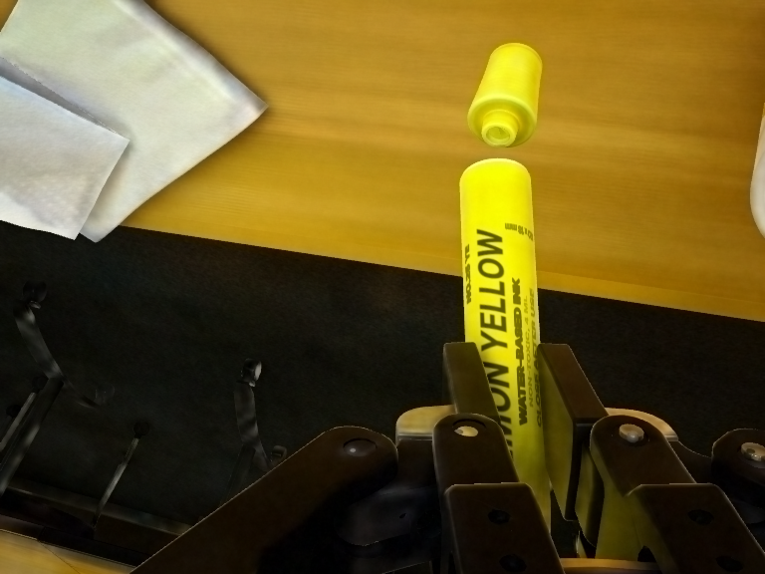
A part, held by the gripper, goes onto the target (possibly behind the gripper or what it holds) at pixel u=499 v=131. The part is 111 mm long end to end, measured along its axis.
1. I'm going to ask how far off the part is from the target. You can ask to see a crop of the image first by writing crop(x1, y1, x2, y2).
crop(380, 70, 610, 300)
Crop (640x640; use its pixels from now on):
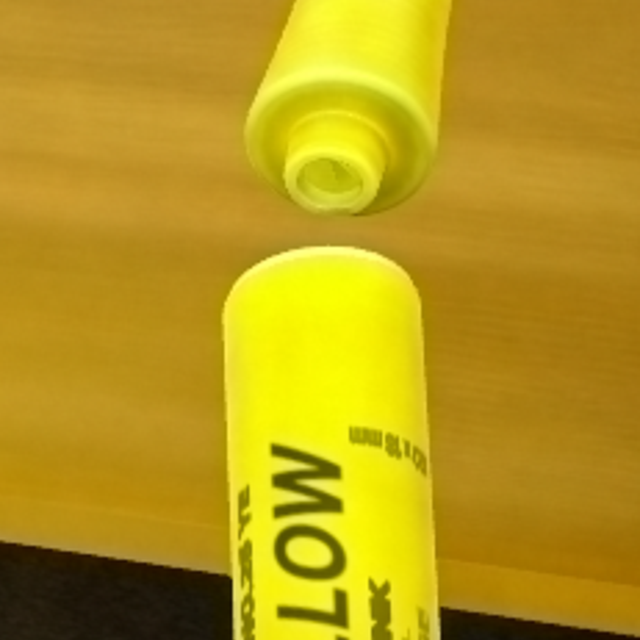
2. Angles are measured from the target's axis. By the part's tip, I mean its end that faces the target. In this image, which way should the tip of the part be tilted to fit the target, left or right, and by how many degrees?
Right, 14 degrees
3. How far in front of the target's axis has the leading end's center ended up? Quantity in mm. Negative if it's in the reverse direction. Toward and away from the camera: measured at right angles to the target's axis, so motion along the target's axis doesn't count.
-3.6
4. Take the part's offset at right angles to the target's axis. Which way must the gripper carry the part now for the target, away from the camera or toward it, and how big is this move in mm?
Toward the camera, 3.6 mm.
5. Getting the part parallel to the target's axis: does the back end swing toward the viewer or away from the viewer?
Toward
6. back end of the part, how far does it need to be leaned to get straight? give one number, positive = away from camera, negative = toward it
-8°
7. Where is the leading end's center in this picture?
[320, 298]
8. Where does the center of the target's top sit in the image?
[332, 172]
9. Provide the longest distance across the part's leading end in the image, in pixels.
196
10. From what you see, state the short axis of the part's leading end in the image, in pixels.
109
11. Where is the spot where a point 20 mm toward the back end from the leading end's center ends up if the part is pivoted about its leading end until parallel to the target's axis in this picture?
[281, 460]
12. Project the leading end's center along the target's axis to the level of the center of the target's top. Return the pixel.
[343, 202]
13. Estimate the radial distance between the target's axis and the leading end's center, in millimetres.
3.9
